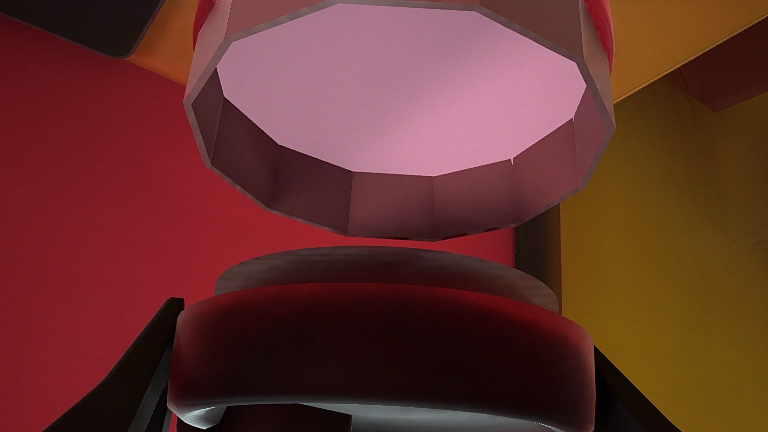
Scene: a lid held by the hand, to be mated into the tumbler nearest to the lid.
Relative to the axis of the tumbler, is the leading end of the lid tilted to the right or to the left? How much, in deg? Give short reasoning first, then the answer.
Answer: Leading end at [385, 301]
20 mm back along its center line: [380, 396]
If it were straight, that would be at [381, 394]
The difference has a component of 0.9 px to the left
At about 4.94 px/mm, that's 0.9 / 4.94 = 0.2 mm
Its rear end leans asin(0.2 / 20) = 1° that way, so its leading end points to the right
=> 1° right

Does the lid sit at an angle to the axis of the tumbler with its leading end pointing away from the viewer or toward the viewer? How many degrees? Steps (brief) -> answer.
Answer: Leading end at [385, 301]
20 mm back along its center line: [380, 396]
If it were straight, that would be at [381, 394]
The difference has a component of 3.1 px away from the viewer
At about 1.31 px/mm, that's 3.1 / 1.31 = 2.4 mm
Its rear end leans asin(2.4 / 20) = 7° that way, so its leading end points toward the viewer
=> 7° toward

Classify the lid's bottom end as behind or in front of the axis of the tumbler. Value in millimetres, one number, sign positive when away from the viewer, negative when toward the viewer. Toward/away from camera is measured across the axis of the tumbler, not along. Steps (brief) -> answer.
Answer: Leading end at [385, 301], tumbler at [397, 147]
Gap along the axis ≈ 17.4 mm
Pushed straight in, it lands at [389, 229]
Its miss has a component of 81.7 px away from the viewer
Scale that way ≈ 2.45 px/mm
Offset = 81.7 / 2.45 = 33.3 mm
=> 33.3
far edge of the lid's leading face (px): [384, 338]
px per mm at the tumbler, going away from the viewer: 3.0
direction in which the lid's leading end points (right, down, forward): [0.06, -0.93, 0.37]
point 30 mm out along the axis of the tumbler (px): [389, 297]
